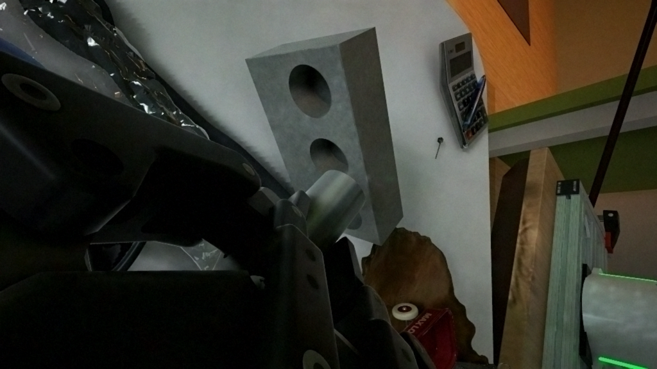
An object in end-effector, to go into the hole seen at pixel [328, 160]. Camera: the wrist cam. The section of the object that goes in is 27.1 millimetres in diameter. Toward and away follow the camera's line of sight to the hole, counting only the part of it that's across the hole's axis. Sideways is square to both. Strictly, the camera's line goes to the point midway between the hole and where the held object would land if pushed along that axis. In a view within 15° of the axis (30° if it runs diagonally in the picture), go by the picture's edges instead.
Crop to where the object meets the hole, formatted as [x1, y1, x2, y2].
[250, 50, 480, 280]
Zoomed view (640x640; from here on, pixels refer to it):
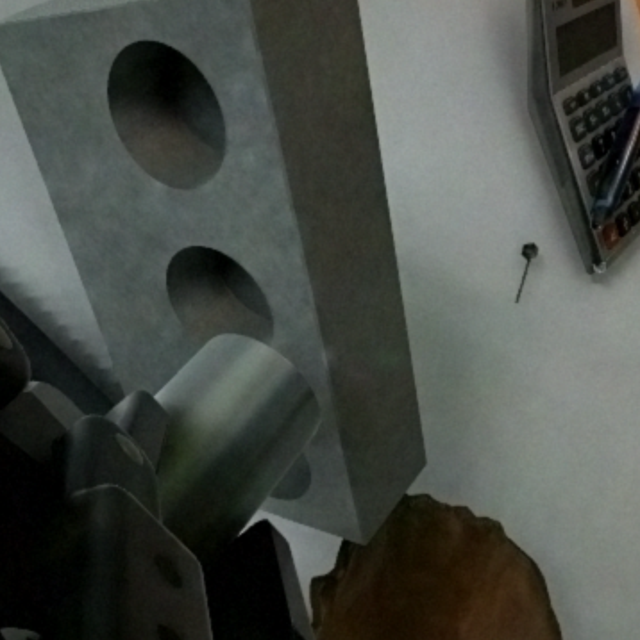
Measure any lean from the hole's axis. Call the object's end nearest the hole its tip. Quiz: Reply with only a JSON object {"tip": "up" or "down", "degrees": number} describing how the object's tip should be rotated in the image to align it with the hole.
{"tip": "down", "degrees": 4.4}
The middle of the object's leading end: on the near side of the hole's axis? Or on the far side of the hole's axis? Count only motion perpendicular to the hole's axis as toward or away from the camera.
near side
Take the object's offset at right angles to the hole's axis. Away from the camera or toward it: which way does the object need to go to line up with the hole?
away
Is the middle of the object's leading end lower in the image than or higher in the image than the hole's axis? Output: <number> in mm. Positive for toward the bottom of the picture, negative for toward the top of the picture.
+18
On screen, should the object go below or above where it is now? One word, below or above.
above
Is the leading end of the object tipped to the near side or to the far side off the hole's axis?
near side
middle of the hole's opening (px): (218, 306)
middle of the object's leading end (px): (261, 387)
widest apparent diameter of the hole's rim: 134 px
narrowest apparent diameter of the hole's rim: 84 px
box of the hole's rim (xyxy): [166, 246, 273, 362]
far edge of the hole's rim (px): (190, 334)
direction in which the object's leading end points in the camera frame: [0.58, -0.64, 0.50]
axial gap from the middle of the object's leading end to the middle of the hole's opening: 18 mm
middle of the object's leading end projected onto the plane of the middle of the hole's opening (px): (311, 338)
